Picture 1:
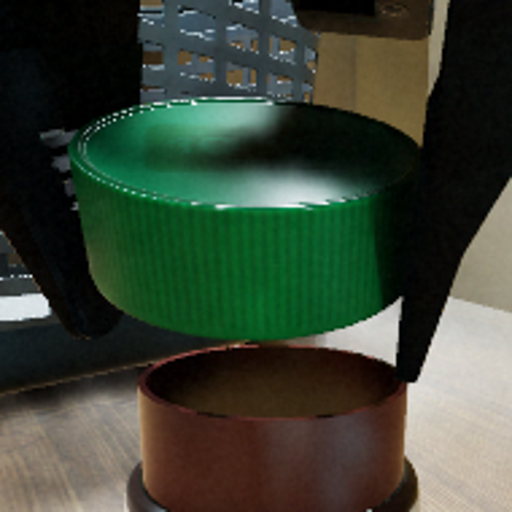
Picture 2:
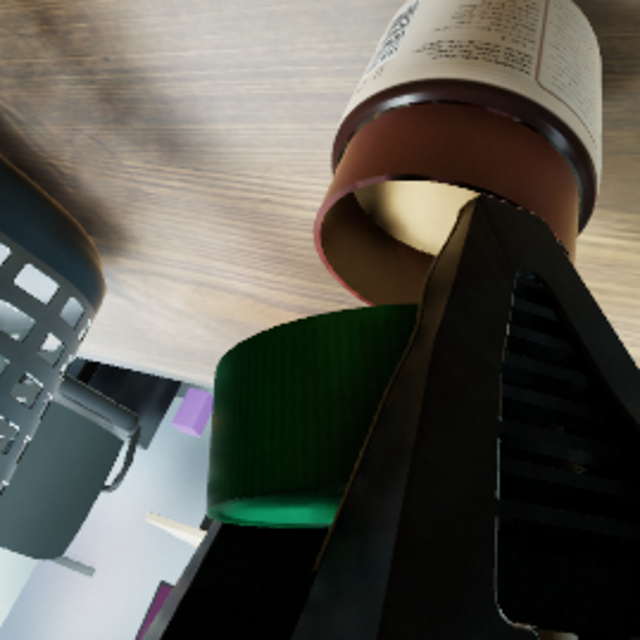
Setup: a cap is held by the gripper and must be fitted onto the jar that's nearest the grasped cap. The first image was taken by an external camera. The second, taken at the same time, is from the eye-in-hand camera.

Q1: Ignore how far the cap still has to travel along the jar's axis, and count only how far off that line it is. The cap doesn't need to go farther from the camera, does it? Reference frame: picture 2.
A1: No, it doesn't.

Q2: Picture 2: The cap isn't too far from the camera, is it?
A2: Yes, it is.

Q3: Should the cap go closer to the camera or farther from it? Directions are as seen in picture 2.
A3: Closer

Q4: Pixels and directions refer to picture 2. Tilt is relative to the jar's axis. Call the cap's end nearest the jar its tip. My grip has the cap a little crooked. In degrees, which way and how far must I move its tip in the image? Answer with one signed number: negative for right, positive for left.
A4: -20°

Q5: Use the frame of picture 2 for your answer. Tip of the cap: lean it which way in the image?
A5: Right

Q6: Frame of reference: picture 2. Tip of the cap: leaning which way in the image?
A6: Left

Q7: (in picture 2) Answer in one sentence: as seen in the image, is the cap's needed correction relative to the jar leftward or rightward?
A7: Its needed correction is rightward.

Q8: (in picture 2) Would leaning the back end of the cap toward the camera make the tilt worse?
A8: No

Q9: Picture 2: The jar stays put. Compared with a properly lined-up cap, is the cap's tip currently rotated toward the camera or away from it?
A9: The tip is rotated 4° toward the camera.

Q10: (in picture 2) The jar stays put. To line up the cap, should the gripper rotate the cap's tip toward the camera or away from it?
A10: Rotate the tip 4° away from the camera.
